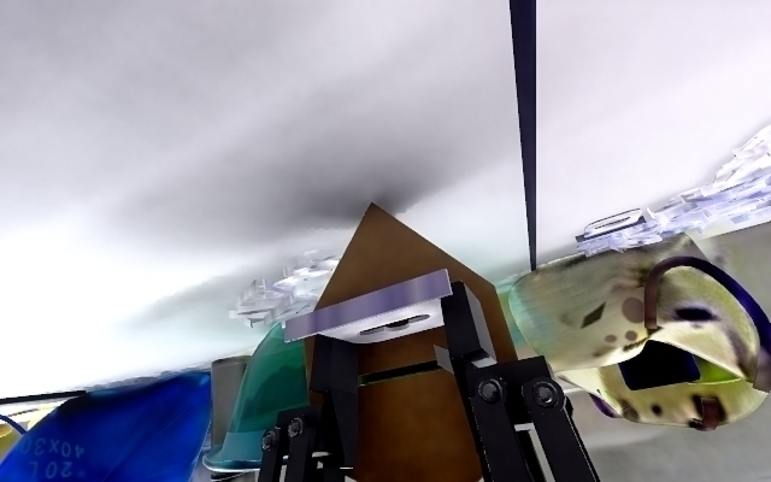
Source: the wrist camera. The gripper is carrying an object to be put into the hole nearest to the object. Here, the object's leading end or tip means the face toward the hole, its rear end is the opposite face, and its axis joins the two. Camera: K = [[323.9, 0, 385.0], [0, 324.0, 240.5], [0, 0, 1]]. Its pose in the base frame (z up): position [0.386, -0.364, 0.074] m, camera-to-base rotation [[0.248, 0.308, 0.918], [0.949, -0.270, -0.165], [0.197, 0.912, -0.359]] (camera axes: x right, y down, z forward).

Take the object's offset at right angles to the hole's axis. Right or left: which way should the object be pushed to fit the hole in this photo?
It should be pushed to the left.
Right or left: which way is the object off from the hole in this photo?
It's off to the right.
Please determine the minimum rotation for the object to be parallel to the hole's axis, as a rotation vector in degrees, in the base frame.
[0, 11, -13]
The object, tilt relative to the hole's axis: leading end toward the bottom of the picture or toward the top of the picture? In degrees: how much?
Down, 8°
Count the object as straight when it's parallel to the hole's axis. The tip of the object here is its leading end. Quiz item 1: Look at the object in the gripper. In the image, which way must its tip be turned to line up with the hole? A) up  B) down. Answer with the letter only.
A
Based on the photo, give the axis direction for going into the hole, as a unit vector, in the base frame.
[1.00, 0.00, 0.00]
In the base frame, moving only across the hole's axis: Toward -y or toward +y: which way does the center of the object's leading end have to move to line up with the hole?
-y
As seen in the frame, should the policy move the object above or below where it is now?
Below
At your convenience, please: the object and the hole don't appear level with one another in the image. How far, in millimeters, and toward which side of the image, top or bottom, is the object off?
Toward the top, 14 mm
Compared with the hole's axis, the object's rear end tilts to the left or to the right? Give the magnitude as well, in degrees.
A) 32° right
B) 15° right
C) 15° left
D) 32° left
C
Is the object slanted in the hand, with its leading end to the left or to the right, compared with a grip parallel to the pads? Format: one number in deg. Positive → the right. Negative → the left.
-1
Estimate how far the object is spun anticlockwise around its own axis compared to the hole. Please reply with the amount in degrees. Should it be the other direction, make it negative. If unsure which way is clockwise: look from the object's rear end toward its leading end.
-1
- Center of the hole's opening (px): (405, 371)
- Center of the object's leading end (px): (410, 331)
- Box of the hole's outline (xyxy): [353, 355, 460, 386]
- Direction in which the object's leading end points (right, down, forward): [0.49, 0.40, 0.77]
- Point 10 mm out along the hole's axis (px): (400, 373)
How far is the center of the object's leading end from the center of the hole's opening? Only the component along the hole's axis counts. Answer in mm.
Unclear when looking along the axis: about 7 to 21 mm. A side view would help.
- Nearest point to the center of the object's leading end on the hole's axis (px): (395, 374)
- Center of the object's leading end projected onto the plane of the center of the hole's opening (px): (418, 333)
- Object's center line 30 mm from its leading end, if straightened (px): (390, 325)
